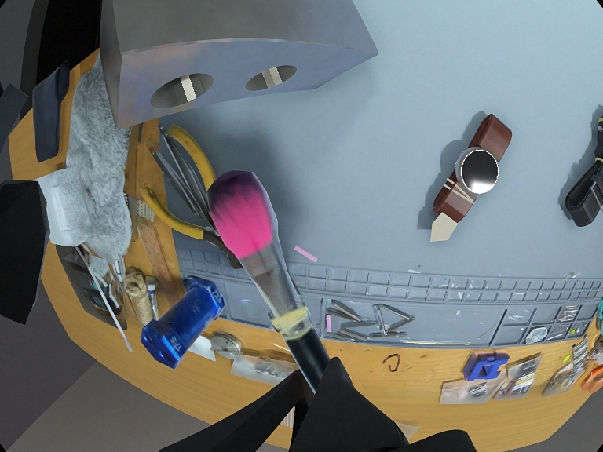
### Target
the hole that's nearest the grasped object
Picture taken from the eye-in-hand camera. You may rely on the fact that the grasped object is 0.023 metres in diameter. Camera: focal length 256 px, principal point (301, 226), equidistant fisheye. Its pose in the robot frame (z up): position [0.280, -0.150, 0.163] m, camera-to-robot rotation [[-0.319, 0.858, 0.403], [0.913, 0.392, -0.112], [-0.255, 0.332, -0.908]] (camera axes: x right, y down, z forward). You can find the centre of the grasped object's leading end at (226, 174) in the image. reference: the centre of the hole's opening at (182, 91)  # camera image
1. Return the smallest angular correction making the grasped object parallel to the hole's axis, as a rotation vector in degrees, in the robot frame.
[-4, 5, -5]
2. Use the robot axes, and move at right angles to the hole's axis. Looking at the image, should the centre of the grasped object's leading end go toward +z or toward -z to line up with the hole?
+z
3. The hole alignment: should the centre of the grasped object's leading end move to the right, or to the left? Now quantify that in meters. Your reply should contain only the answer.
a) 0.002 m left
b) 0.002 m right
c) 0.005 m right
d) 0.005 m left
d
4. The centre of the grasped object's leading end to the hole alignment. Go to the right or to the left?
left
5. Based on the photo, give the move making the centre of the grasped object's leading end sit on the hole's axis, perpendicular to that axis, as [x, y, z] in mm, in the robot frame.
[-0.9, 1.1, 10.9]
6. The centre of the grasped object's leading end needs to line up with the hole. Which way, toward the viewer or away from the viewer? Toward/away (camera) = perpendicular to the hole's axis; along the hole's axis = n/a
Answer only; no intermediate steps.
toward
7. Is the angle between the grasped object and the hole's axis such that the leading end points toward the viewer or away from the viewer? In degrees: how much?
away, 7.8°
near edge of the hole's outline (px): (176, 78)
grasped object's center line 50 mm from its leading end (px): (278, 292)
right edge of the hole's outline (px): (214, 79)
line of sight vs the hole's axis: 65.9°
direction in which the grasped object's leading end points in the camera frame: [-0.39, -0.91, -0.10]
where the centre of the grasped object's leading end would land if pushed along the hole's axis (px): (197, 96)
